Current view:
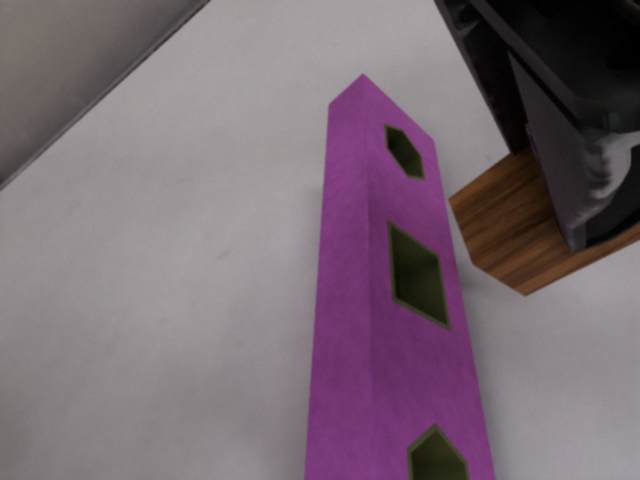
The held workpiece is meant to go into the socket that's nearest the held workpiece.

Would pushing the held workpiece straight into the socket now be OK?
No. Tilt the held workpiece's back end 9° down in the image, pivoting on its leading end. Then guide it straight in.
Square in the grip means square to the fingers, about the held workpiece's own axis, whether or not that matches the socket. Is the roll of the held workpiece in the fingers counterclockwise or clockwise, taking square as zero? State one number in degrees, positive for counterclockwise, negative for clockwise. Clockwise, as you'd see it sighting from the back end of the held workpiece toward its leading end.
-9
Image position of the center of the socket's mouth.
[418, 275]
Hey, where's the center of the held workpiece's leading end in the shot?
[485, 247]
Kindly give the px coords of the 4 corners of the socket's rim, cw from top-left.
[390, 225], [437, 257], [447, 325], [395, 297]
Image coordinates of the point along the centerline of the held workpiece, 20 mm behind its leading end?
[541, 212]
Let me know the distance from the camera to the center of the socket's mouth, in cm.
15.1 cm
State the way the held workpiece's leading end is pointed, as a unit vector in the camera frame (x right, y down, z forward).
[-0.62, 0.54, 0.57]
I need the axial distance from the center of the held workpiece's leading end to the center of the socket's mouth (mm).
26.8 mm
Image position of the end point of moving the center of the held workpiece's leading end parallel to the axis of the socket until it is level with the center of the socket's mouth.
[419, 274]
